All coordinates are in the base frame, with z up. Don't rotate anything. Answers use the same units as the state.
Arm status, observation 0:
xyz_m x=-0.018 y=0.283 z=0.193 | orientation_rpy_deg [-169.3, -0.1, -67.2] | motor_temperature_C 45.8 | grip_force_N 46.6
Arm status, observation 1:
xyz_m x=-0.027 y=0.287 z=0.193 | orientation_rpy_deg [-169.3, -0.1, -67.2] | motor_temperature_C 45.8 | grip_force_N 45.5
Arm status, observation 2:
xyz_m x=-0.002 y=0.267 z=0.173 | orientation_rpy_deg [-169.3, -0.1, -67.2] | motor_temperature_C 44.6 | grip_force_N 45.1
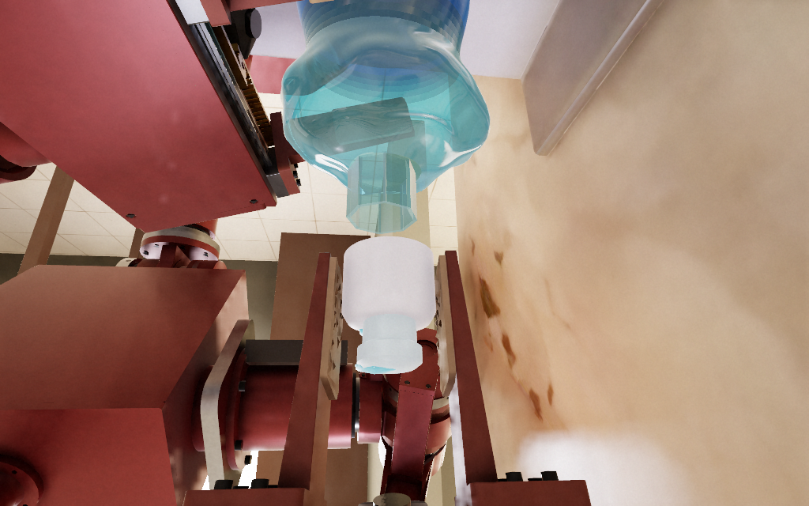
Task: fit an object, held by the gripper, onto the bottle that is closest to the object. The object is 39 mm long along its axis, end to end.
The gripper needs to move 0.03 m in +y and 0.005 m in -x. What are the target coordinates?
x=-0.007 y=0.297 z=0.173
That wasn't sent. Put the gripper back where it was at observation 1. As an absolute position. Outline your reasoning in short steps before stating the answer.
Now at x=-0.002 y=0.267 z=0.173
Move by x=-0.025 y=0.020 z=0.020
x: -0.002 - 0.025 = -0.027
y: 0.267 + 0.020 = 0.287
z: 0.173 + 0.020 = 0.193
Answer: x=-0.027 y=0.287 z=0.193
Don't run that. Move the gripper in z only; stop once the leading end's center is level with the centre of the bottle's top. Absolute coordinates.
x=-0.002 y=0.267 z=0.157
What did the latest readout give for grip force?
45.1 N
